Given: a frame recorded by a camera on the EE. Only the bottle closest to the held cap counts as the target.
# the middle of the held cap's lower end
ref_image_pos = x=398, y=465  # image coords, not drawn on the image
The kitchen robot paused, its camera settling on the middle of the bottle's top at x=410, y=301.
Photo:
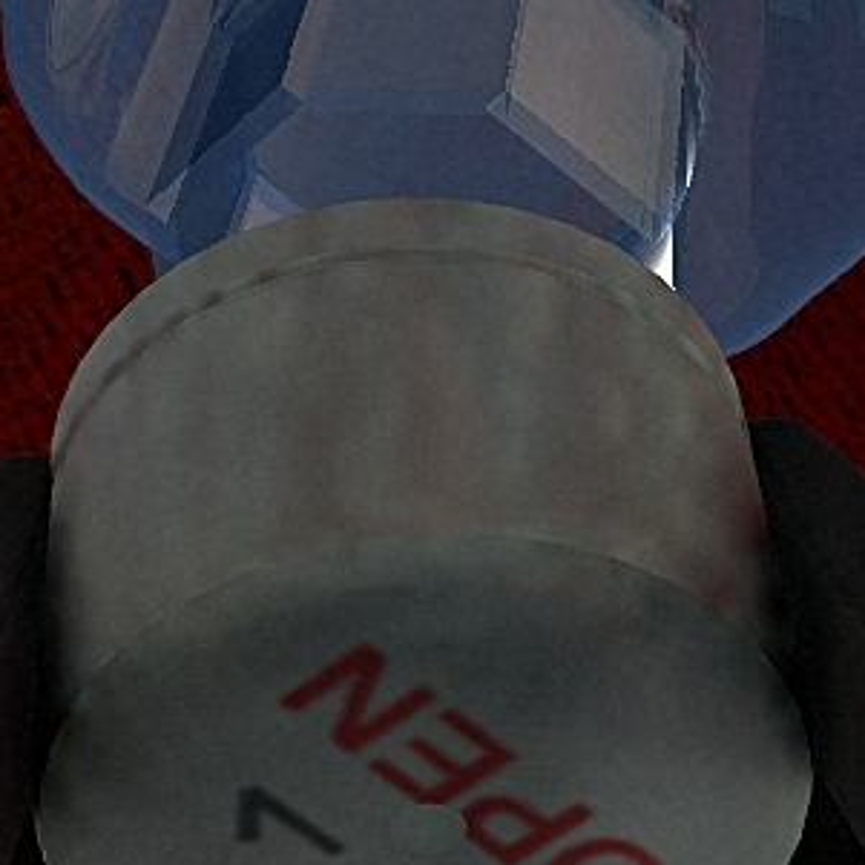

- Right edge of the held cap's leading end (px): x=735, y=490
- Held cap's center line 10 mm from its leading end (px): x=412, y=636
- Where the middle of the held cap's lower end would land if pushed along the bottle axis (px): x=415, y=379
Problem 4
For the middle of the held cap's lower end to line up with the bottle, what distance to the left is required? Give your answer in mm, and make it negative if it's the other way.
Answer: +1.0
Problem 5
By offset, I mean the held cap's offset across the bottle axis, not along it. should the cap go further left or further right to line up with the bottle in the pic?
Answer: further left
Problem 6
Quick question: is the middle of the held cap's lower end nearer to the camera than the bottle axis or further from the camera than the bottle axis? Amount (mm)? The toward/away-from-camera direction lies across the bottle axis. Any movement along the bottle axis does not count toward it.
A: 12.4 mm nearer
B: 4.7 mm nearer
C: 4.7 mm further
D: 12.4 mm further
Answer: C
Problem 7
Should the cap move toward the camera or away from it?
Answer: toward
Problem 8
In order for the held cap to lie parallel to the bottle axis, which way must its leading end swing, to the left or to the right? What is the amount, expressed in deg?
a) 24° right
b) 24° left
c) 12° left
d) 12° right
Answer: d
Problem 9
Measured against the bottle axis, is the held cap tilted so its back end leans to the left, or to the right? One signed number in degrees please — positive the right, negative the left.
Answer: +12
